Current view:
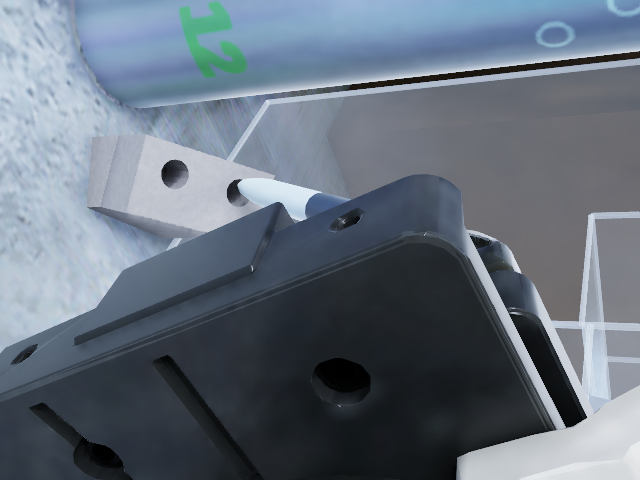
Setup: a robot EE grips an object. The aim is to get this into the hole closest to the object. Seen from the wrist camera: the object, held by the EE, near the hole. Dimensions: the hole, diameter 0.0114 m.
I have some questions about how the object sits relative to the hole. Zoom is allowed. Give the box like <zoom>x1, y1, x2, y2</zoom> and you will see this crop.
<zoom>190, 110, 310, 230</zoom>
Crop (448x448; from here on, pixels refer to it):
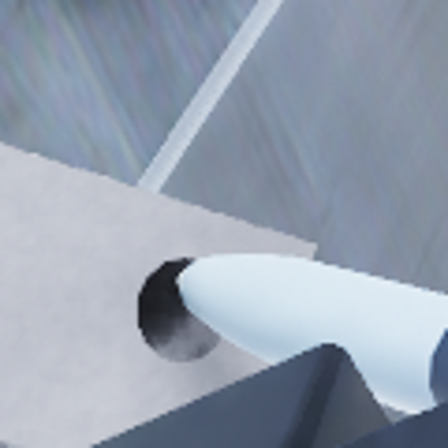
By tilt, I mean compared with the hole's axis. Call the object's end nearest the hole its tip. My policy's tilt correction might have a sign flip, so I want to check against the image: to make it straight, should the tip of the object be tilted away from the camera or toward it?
The tip should be tilted toward the camera.
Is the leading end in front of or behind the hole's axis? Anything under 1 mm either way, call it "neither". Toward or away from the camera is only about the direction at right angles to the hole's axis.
In front
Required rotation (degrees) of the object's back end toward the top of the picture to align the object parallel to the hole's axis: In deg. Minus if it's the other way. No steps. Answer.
3.6
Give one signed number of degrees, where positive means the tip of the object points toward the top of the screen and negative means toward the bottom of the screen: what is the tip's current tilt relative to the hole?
3.6
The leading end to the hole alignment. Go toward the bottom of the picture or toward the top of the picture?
Down
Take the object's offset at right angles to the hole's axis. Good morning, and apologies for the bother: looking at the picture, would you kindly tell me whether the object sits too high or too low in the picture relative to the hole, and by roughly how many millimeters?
Too high, by 3 mm
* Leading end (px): (188, 281)
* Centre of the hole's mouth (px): (183, 310)
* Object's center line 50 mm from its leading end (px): (377, 337)
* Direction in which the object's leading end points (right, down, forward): [-0.43, -0.17, 0.89]
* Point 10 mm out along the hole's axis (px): (228, 316)
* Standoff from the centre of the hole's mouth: 7 mm
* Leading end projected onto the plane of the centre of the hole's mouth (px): (156, 277)
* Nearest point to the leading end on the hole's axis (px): (216, 314)
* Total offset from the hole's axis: 5 mm
